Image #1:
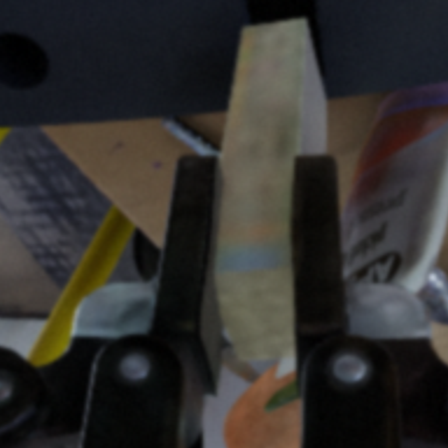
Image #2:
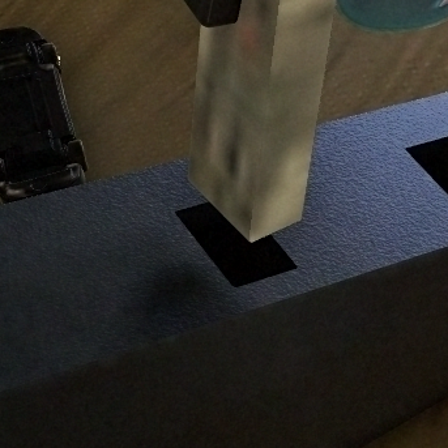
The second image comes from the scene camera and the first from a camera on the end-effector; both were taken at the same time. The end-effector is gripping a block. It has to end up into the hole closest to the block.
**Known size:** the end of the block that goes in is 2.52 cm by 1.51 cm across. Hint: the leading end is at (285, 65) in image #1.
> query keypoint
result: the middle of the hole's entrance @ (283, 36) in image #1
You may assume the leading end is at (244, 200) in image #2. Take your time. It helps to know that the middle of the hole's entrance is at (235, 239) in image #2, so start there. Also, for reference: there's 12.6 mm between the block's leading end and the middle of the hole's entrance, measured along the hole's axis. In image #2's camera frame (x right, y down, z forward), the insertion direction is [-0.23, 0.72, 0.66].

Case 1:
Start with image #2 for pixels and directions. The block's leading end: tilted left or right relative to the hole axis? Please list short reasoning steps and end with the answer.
Leading end at (244, 200)
50 mm back along its center line: (263, 24)
If it were straight, that would be at (283, 21)
The difference has a component of 18.5 px left
At about 4.83 px/mm, that's 18.5 / 4.83 = 3.8 mm
Its rear end leans asin(3.8 / 50) = 4° that way, so its leading end points right
So: Right

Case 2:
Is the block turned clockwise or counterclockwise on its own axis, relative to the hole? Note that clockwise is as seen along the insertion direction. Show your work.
Across its leading end, its midline runs from (217, 211) to (270, 188)
Matched to the hole, that would run from (216, 209) to (272, 190)
So it's rolled about 5° counterclockwise
So: Counterclockwise

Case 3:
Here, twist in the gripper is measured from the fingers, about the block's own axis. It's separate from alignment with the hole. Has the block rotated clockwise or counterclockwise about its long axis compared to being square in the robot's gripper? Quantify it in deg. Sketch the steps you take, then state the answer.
Across its leading end, its midline runs from (217, 211) to (270, 188)
Square in the fingers, that would run from (214, 208) to (273, 192)
So it's rolled about 10° counterclockwise
So: Counterclockwise, 10 degrees

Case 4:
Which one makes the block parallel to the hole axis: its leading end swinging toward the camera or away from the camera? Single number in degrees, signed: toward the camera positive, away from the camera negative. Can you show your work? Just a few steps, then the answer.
Leading end at (244, 200)
50 mm back along its center line: (263, 24)
If it were straight, that would be at (283, 21)
The difference has a component of 6.3 px toward the camera
At about 2.67 px/mm, that's 6.3 / 2.67 = 2.4 mm
Its rear end leans asin(2.4 / 50) = 3° that way, so its leading end points away from the camera
So: 3

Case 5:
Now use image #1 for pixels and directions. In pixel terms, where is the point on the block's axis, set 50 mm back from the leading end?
(271, 213)

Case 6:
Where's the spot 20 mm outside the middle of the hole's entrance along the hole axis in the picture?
(286, 83)

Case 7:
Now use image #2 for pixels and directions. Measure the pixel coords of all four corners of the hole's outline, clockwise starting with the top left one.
(173, 211), (237, 194), (298, 268), (234, 288)

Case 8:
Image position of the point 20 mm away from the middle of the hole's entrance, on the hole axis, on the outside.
(249, 175)

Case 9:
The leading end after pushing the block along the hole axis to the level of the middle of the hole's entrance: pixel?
(235, 239)

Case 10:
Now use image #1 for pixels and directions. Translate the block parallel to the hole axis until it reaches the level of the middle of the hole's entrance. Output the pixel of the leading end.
(283, 36)

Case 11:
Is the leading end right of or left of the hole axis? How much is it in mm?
Left, 0.1 mm
